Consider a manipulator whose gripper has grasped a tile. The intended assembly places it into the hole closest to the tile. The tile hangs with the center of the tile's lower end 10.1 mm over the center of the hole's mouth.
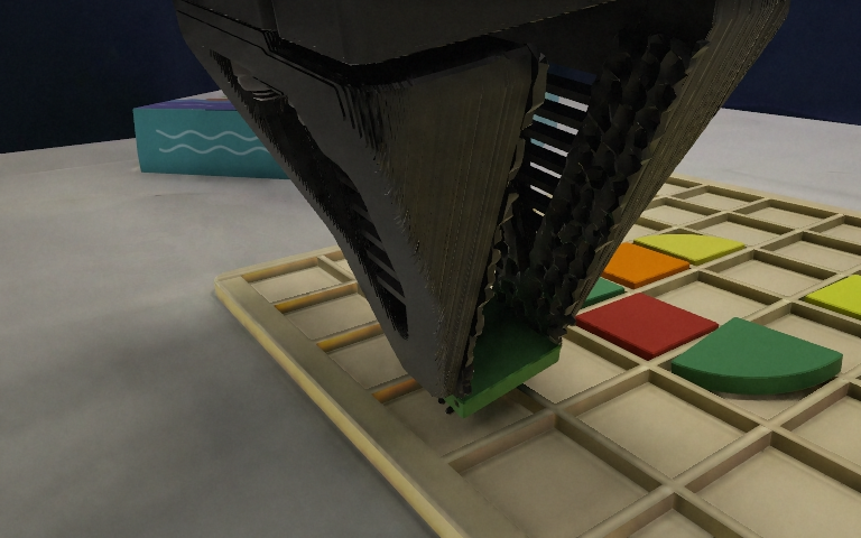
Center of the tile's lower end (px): [473, 352]
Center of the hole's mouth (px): [456, 400]
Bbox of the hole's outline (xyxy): [369, 356, 548, 457]
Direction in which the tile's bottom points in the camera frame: [0.02, 0.78, 0.63]
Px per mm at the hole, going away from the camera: 2.6
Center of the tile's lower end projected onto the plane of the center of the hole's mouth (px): [474, 393]

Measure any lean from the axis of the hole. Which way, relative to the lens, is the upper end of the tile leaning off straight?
Toward the lens

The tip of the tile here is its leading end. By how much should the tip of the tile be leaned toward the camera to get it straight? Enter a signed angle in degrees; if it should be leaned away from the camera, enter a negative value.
18°

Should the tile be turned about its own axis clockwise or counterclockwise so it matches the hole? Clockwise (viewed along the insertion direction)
Clockwise

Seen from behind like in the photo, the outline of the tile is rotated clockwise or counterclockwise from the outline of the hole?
counterclockwise

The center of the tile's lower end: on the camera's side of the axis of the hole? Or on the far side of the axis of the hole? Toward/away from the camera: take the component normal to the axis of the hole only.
Far side

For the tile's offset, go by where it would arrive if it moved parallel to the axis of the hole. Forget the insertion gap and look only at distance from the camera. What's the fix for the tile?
Move it toward the camera.

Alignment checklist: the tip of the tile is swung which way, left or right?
left

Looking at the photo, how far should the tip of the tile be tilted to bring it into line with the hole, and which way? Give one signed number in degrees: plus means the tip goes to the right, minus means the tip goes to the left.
2°

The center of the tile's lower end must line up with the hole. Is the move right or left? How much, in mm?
Left, 3.9 mm

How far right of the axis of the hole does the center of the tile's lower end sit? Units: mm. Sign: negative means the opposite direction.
3.9
